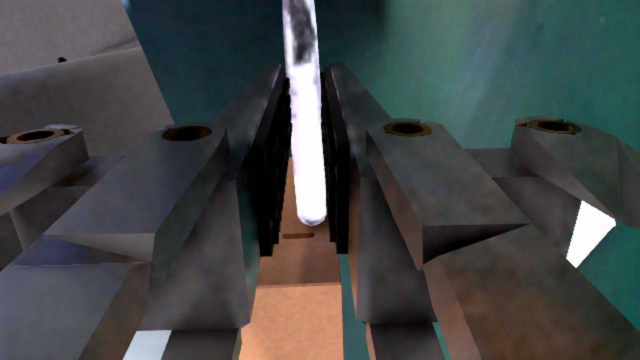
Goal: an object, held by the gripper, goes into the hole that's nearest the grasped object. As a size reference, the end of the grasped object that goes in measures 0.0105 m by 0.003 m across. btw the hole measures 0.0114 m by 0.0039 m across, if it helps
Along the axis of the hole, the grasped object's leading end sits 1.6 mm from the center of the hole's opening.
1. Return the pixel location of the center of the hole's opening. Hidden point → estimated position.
(298, 235)

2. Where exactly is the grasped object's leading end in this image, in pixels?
(312, 223)

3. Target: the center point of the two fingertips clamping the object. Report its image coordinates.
(306, 100)

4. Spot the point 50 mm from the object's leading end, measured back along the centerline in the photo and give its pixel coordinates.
(304, 94)

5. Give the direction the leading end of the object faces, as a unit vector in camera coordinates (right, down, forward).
[0.04, 0.84, 0.54]

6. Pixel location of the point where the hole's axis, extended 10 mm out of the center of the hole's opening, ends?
(296, 210)

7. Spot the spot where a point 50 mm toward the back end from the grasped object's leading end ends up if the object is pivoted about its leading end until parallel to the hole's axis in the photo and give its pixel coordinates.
(304, 85)

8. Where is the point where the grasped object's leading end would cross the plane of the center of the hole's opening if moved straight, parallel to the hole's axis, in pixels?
(312, 227)

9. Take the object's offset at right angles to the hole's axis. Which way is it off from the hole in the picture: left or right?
Right

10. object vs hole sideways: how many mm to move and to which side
5.4 mm, left

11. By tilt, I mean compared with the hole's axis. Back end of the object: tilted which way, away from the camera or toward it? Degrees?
Toward the camera, 11°

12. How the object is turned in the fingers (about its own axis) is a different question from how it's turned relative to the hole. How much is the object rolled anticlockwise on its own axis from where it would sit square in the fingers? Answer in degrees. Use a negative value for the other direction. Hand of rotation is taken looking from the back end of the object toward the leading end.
+2

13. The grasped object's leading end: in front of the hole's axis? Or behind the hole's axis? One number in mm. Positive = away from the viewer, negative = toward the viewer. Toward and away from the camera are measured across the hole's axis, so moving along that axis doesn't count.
+5.7

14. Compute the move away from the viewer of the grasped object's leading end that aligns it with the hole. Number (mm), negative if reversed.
-5.7
